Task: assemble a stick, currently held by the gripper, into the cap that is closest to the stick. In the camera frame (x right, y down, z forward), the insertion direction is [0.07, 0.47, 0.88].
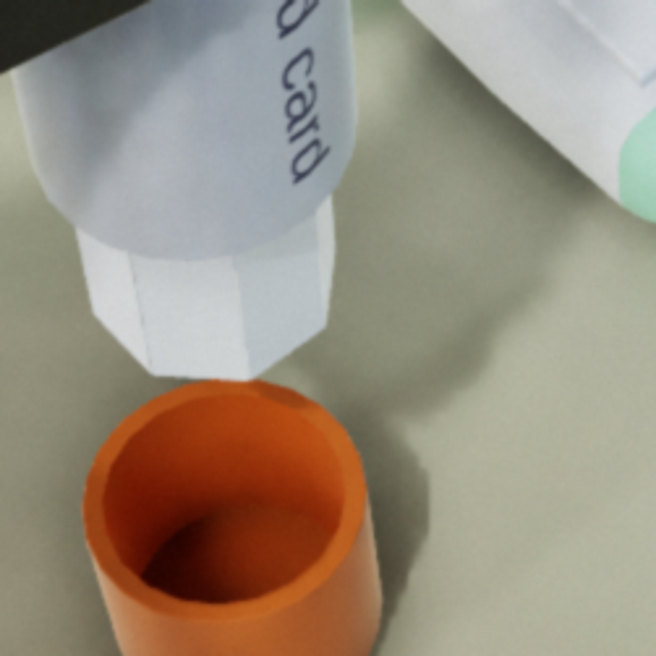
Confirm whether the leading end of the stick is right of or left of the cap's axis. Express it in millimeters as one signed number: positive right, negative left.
3
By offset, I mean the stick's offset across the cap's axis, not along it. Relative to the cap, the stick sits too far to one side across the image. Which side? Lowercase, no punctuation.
right
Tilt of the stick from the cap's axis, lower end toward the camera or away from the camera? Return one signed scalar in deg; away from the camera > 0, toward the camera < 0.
1
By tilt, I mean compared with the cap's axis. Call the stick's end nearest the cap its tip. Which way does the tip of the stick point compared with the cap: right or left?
Left
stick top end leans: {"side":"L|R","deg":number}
{"side":"R","deg":2}
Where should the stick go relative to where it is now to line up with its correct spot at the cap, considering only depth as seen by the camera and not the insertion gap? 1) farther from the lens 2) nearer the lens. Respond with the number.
2
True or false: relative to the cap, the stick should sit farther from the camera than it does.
False
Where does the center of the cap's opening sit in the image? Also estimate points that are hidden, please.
(223, 497)
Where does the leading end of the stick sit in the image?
(214, 280)
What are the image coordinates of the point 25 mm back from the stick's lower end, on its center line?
(179, 39)
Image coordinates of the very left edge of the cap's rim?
(102, 522)
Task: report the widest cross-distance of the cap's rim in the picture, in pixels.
245 px
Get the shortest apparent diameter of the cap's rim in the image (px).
208 px
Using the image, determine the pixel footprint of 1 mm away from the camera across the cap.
11.4
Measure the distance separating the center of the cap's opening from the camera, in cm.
21.5 cm
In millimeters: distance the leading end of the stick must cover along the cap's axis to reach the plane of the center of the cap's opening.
25 mm
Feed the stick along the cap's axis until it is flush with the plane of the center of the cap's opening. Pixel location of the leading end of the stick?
(254, 475)
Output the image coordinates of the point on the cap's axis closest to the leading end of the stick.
(179, 303)
